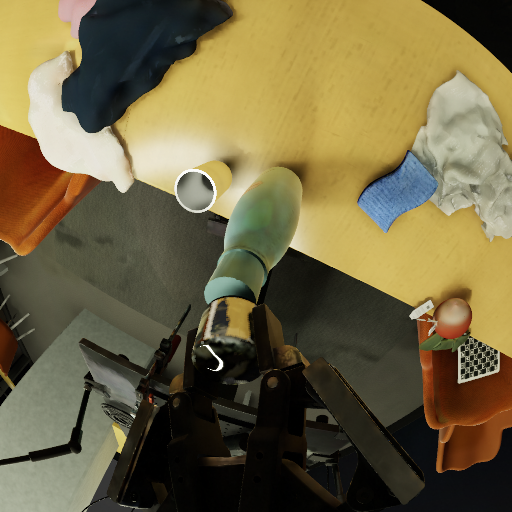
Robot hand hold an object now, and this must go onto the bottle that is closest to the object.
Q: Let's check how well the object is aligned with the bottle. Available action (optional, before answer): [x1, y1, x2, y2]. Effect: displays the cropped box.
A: [160, 250, 300, 390]
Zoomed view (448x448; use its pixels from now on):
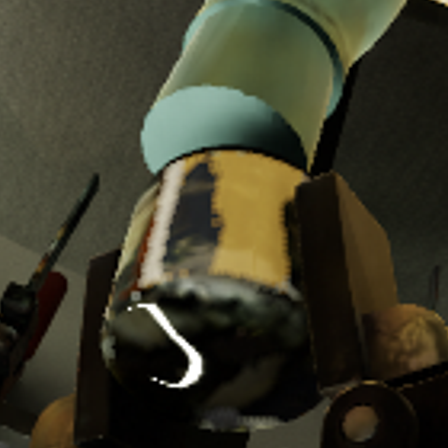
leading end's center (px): (237, 224)
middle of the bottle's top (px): (223, 158)
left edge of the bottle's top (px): (143, 124)
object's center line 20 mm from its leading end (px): (229, 303)
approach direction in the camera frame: [0.19, -0.48, 0.85]
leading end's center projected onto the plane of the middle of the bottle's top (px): (249, 192)
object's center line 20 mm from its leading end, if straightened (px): (206, 304)
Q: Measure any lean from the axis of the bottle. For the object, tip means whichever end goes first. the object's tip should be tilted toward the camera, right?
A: yes
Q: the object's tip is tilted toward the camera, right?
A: no
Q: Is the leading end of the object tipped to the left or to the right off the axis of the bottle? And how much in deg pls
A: 9.7° left
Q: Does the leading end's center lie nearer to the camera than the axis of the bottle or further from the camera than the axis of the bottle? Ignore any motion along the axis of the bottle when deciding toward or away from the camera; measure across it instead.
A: further
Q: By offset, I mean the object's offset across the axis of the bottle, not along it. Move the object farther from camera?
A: No
